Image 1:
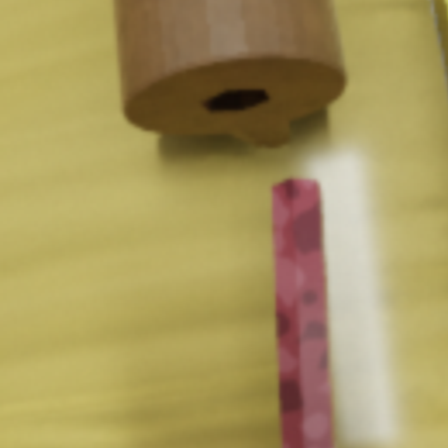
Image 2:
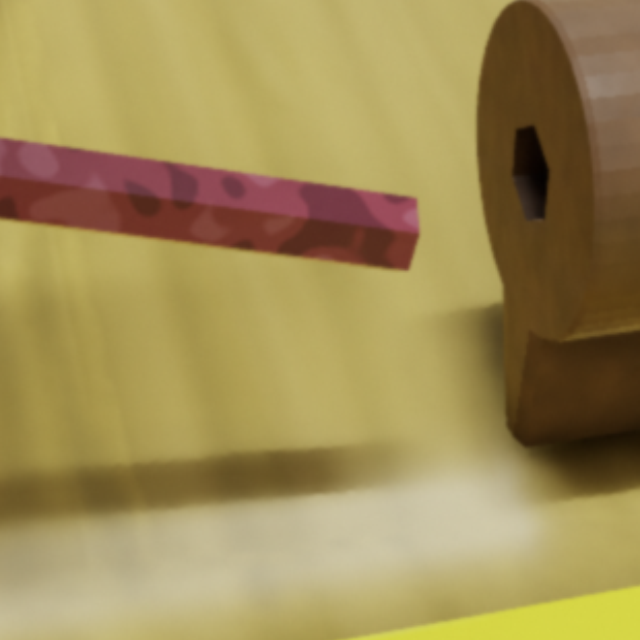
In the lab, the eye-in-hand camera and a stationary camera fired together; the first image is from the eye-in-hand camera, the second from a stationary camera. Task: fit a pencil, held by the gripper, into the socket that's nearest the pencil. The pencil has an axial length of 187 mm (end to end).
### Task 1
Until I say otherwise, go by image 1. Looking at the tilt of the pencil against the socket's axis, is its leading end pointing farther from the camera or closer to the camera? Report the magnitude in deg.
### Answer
Farther, 13°

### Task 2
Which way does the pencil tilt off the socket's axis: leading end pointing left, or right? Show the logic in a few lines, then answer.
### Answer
Leading end at (297, 188)
30 mm back along its center line: (307, 411)
If it were straight, that would be at (329, 408)
The difference has a component of 23.0 px left
At about 7.73 px/mm, that's 23.0 / 7.73 = 3.0 mm
Its back end leans asin(3.0 / 30) = 6° that way, so its leading end points right
So: Right

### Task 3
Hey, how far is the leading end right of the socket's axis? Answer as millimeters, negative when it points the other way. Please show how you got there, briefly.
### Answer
Leading end at (297, 188), socket at (235, 100)
Gap along the axis ≈ 13.8 mm
Pushed straight in, it lands at (283, 93)
Its miss has a component of 47.8 px right
Scale that way ≈ 7.36 px/mm
Offset = 47.8 / 7.36 = 6.5 mm
So: 6.5
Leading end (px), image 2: (406, 235)
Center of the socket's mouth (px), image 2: (530, 173)
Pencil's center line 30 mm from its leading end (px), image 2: (58, 187)
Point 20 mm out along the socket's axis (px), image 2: (318, 199)
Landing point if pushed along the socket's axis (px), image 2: (554, 216)

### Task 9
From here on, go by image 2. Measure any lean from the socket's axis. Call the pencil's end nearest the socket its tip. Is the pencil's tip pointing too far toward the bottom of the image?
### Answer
Yes

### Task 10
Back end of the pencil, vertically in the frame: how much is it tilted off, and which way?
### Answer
14°, up
